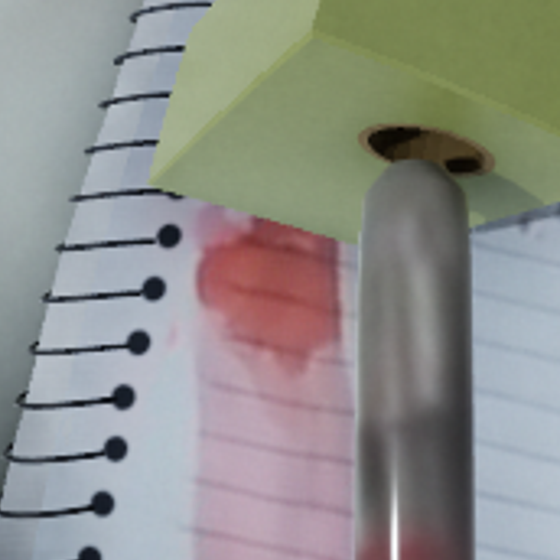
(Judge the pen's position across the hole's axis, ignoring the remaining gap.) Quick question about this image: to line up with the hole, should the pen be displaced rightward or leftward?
It should be displaced rightward.

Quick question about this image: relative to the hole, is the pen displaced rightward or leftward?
It's displaced leftward.

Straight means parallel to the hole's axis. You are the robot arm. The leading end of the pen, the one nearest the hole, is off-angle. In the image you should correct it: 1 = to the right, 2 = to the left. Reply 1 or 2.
1

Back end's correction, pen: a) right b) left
b

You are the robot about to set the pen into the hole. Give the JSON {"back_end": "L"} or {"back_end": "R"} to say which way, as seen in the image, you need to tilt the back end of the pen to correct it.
{"back_end": "L"}
